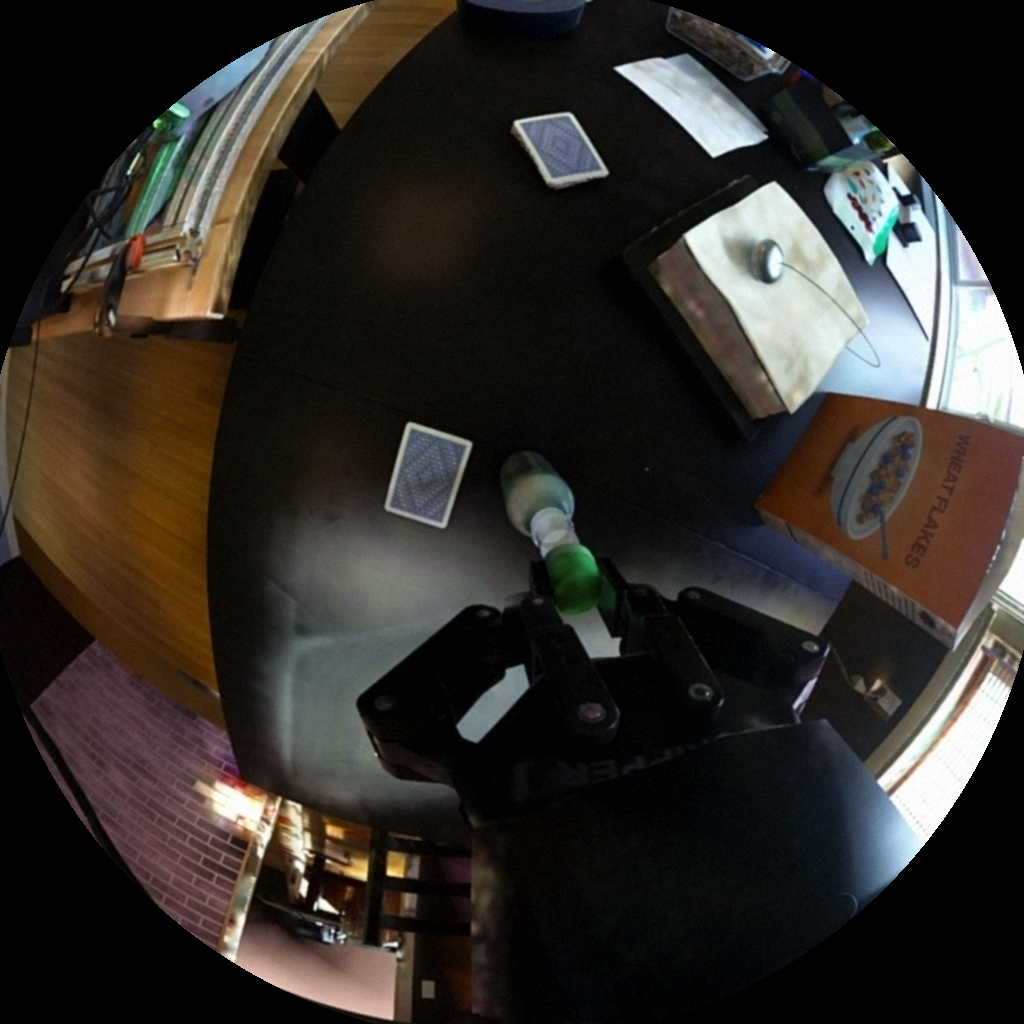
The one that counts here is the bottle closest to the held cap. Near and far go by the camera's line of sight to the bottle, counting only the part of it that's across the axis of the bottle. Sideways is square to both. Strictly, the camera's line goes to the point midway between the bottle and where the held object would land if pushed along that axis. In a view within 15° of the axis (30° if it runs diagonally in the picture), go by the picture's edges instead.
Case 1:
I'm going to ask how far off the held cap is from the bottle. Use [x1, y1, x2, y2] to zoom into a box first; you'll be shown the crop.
[510, 510, 620, 620]
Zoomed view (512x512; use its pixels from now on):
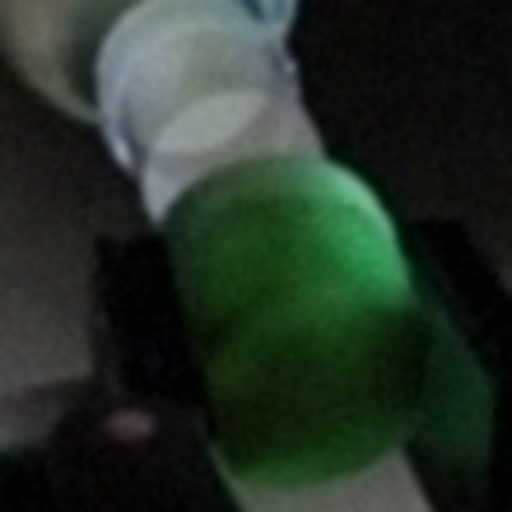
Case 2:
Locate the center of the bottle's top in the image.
(234, 176)
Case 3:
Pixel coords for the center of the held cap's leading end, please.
(266, 254)
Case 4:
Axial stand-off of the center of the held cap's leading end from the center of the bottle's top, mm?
19 mm
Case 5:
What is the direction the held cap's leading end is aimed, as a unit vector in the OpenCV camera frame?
[-0.05, -0.46, 0.89]
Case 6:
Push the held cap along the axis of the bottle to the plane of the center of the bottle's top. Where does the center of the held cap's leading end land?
(231, 178)
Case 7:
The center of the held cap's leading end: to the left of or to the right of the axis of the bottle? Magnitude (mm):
0 mm
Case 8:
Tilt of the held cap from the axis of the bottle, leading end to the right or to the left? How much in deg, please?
right, 5°
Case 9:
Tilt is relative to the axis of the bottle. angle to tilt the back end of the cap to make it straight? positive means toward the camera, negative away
+7°
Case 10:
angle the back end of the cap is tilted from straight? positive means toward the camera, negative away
-7°
